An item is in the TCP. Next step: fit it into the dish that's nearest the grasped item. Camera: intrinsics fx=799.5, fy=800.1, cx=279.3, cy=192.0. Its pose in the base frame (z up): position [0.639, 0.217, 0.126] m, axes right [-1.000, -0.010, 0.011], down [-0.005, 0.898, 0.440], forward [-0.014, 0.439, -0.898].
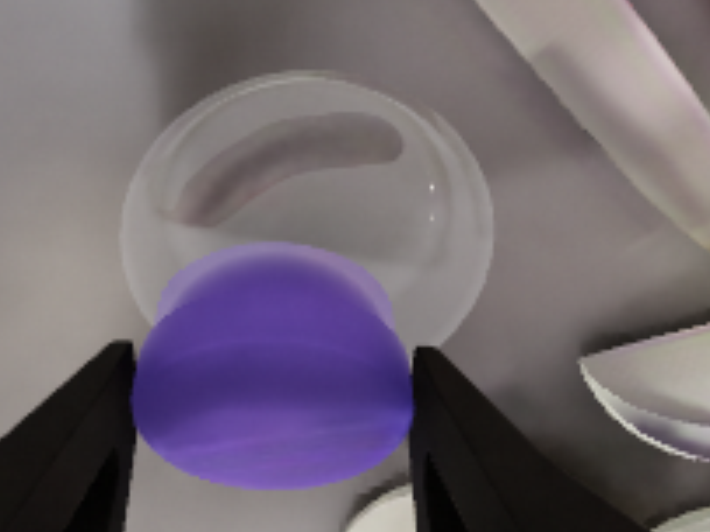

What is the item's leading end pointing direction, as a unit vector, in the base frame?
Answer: [-0.02, -0.29, -0.96]
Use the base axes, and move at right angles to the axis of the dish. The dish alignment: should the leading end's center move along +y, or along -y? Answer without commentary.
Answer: -y
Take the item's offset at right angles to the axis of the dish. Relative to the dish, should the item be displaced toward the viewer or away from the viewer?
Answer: Toward the viewer
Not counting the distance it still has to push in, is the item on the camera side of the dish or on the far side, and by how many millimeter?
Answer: On the far side, 9.5 mm.
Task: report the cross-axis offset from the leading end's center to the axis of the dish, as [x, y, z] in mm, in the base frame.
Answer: [-5.2, -9.8, 0.0]
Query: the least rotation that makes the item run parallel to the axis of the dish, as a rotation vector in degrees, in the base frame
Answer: [17, -1, 0]
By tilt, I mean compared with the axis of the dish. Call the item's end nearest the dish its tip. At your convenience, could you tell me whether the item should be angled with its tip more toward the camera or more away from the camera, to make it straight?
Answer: Away
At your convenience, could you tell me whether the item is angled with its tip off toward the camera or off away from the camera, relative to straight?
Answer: Toward
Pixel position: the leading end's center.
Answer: (274, 322)
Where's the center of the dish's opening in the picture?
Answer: (307, 248)
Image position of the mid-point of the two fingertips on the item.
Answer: (273, 375)
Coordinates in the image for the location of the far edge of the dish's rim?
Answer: (311, 388)
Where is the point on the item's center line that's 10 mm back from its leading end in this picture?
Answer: (273, 375)
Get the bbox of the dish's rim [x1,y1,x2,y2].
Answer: [131, 83, 482, 386]
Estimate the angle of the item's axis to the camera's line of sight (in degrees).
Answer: 52
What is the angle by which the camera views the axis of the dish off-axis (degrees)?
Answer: 30
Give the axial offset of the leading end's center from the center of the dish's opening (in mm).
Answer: 6.5
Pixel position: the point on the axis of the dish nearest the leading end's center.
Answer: (308, 269)
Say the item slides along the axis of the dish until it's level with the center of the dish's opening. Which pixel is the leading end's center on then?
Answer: (274, 299)
